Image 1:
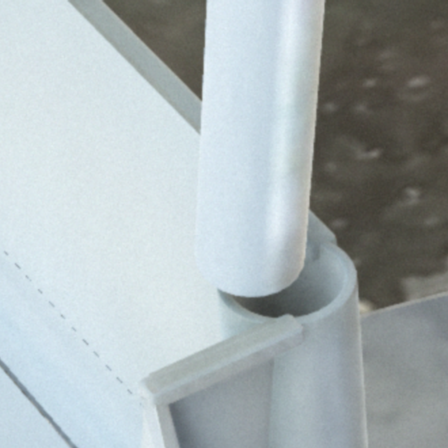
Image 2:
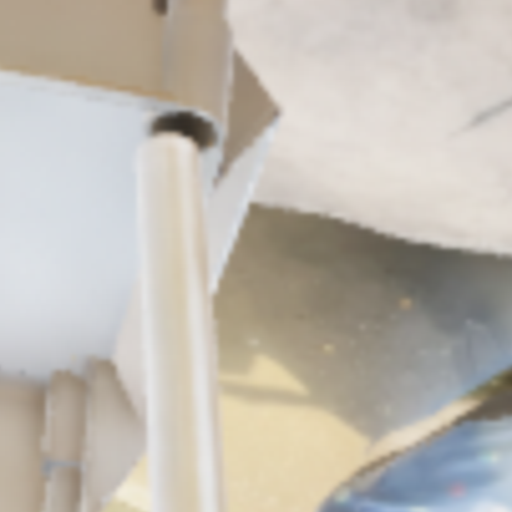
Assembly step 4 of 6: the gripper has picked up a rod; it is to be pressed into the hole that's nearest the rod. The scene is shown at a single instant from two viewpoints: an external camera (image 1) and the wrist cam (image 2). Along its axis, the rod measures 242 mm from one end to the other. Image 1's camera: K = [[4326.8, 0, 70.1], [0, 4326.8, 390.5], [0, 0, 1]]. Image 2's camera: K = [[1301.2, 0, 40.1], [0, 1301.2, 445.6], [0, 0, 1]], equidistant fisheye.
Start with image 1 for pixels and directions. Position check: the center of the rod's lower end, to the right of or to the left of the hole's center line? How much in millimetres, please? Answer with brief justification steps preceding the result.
Leading end at [249, 257], hole at [286, 278]
Gap along the axis ≈ 3.6 mm
Pushed straight in, it lands at [251, 278]
Its miss has a component of 35.0 px left
Scale that way ≈ 7.69 px/mm
Offset = 35.0 / 7.69 = 4.6 mm
So: 4.6 mm left
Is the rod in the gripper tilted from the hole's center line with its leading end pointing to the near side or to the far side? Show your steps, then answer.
If it were straight, the rod would be seen about 49° from end-on
It's seen about 43° from end-on
Its rear end leans 49 - 43 = 6° to the near side, so its leading end points to the far side
So: far side
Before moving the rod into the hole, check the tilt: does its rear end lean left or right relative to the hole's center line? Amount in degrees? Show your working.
Leading end at [249, 257]
30 mm back along its center line: [260, 93]
If it were straight, that would be at [234, 76]
The difference has a component of 24.3 px right
At about 8.03 px/mm, that's 24.3 / 8.03 = 3.0 mm
Its rear end leans asin(3.0 / 30) = 6° that way, so its leading end points left
So: 6° right
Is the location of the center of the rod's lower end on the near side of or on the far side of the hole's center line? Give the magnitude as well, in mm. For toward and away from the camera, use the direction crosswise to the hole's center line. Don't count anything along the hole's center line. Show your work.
Image 1: leading end at [249, 257], hole at [286, 278]
Image 2: leading end at [167, 154], hole at [183, 133]
Let g be the gap along the axis, d the offset away from image 1's camera, and s the offset to the right in image 1
s ≈ -4.6 mm
In image 1 it looks 3.1 mm out along the axis: 0.75 g + 0.66 d = 3.1
In image 2 it looks 4.9 mm out along the axis: 0.76 g - 0.37 d - 0.53 s = 4.9
Solving: g = 3.6 mm, d = 0.7 mm
So: 0.7 mm to the far side
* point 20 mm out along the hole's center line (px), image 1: [277, 160]
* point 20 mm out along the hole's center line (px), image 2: [175, 204]
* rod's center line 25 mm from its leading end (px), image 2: [173, 244]
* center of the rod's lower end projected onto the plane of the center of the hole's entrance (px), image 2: [168, 141]
